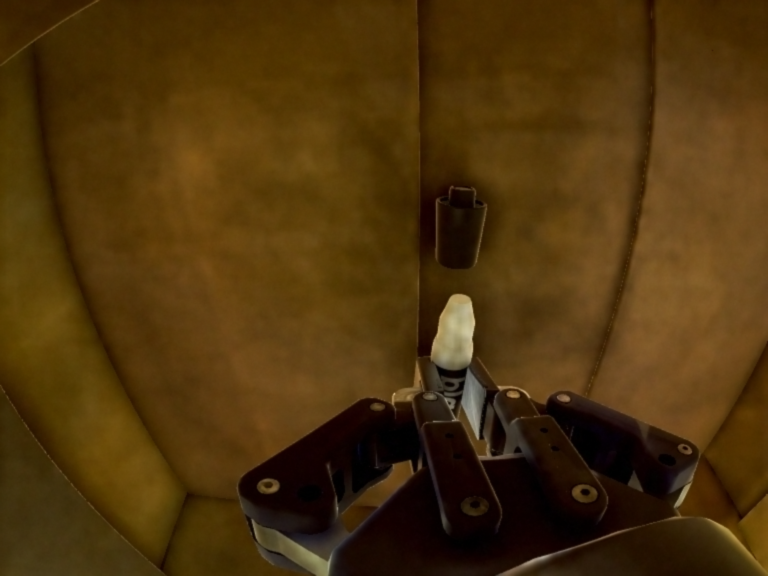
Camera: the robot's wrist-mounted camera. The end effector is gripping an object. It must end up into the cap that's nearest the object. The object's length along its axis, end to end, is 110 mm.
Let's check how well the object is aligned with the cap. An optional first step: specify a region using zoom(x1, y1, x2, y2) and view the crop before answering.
zoom(360, 220, 560, 420)
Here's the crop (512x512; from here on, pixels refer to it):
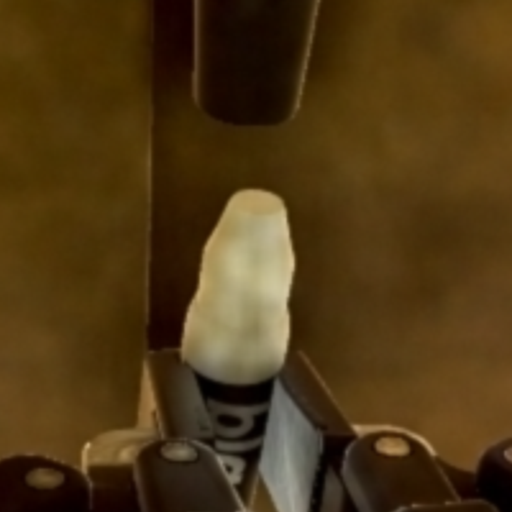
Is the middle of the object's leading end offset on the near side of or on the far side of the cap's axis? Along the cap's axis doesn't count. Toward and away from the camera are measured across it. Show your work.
Leading end at (257, 202), cap at (245, 103)
Gap along the axis ≈ 15.0 mm
Pushed straight in, it lands at (269, 111)
Its miss has a component of 4.6 px to the near side
Scale that way ≈ 2.65 px/mm
Offset = 4.6 / 2.65 = 1.7 mm
=> Near side
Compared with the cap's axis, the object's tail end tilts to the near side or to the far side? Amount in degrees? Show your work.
Leading end at (257, 202)
30 mm back along its center line: (231, 358)
If it were straight, that would be at (235, 358)
The difference has a component of 1.2 px to the near side
At about 3.63 px/mm, that's 1.2 / 3.63 = 0.3 mm
Its tail end leans asin(0.3 / 30) = 1° that way, so its leading end points to the far side
=> Near side, 1°
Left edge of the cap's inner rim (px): (196, 98)
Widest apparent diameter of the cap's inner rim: 99 px
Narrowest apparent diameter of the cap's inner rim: 38 px
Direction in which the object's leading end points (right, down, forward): [0.04, -0.89, -0.46]
